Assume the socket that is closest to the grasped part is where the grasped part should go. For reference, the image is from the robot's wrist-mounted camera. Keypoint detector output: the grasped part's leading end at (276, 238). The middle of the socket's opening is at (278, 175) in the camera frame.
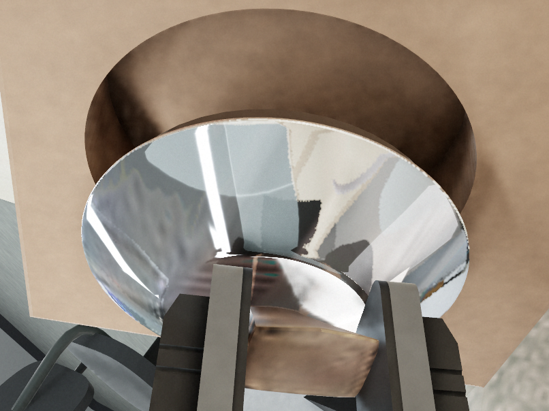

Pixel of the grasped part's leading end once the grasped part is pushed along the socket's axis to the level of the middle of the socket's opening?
(279, 202)
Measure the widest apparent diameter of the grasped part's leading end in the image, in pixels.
339 px
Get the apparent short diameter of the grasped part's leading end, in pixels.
221 px
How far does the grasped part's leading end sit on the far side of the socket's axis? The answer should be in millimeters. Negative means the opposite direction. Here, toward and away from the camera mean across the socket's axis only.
9
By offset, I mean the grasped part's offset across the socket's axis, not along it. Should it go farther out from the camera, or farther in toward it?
Farther in toward the camera, 9 mm.
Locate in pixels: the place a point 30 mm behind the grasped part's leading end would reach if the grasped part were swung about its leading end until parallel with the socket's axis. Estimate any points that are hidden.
(264, 360)
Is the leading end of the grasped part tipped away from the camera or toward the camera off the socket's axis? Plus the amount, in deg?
away, 1°
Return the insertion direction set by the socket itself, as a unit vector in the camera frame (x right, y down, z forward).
[0.07, -0.79, 0.61]
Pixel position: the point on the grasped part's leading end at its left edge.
(109, 221)
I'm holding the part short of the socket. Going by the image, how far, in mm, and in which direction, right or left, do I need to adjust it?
1 mm, left
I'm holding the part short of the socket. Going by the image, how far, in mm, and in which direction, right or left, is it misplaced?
1 mm, right
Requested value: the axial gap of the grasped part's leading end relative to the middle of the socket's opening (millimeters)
10 mm
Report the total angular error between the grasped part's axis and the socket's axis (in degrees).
1°
